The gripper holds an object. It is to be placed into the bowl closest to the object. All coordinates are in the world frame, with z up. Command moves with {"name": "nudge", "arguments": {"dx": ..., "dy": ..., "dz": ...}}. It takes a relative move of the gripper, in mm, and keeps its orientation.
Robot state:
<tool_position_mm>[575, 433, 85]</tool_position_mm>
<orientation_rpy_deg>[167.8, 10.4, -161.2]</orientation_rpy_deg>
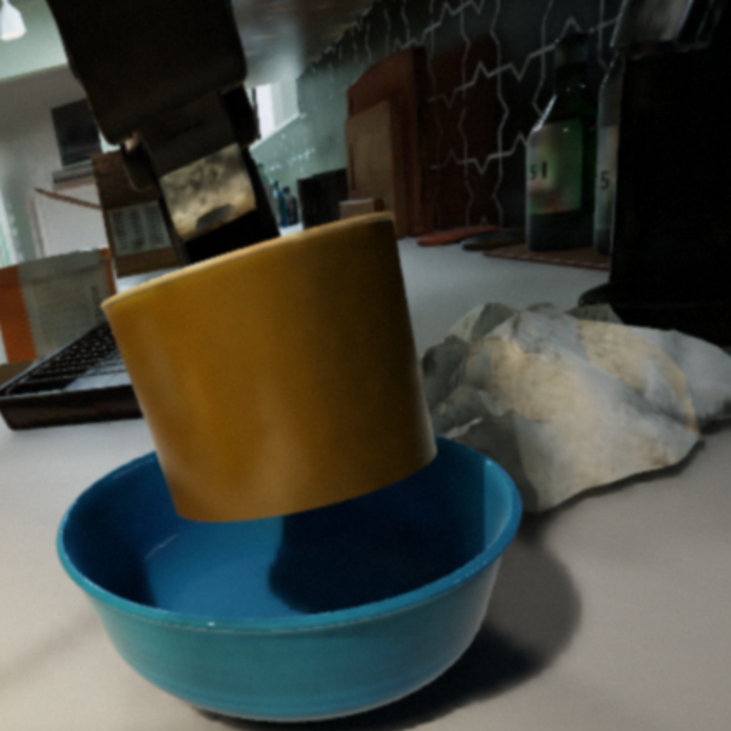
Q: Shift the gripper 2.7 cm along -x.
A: {"name": "nudge", "arguments": {"dx": -27, "dy": 0, "dz": 0}}
